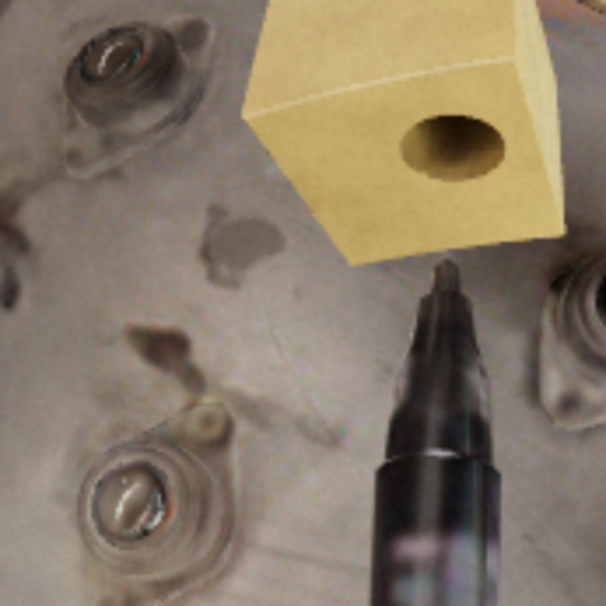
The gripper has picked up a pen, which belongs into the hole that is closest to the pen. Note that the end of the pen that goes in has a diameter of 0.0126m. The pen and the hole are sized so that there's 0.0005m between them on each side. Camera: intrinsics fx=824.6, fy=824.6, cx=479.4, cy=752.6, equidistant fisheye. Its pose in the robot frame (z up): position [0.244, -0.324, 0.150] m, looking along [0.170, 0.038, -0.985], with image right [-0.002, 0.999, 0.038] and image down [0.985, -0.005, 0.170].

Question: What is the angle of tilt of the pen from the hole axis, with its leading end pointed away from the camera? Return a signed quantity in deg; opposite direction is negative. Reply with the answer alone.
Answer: -3
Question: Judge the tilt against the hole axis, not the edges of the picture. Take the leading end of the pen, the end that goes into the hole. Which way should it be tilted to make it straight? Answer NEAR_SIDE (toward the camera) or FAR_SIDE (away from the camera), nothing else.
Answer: FAR_SIDE
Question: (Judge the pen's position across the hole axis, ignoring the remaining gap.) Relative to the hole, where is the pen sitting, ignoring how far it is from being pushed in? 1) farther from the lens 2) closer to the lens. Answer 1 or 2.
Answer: 1
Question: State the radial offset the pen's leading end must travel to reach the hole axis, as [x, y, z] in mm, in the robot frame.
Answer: [-1.4, 0.4, 7.2]
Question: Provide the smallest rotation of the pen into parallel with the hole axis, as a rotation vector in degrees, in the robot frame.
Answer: [0, -3, 1]
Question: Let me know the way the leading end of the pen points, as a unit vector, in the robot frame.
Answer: [-0.99, 0.03, -0.15]
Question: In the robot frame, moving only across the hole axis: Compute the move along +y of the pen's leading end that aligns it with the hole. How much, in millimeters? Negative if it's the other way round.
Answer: 0.4
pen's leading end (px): (447, 261)
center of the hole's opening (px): (452, 149)
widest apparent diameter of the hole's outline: 105 px
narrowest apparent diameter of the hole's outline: 66 px
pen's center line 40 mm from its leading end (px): (435, 552)
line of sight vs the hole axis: 46°
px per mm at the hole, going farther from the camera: 4.9
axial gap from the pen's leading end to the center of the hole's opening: 14.2 mm
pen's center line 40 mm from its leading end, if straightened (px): (441, 548)
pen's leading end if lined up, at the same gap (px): (450, 228)
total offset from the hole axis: 7.3 mm
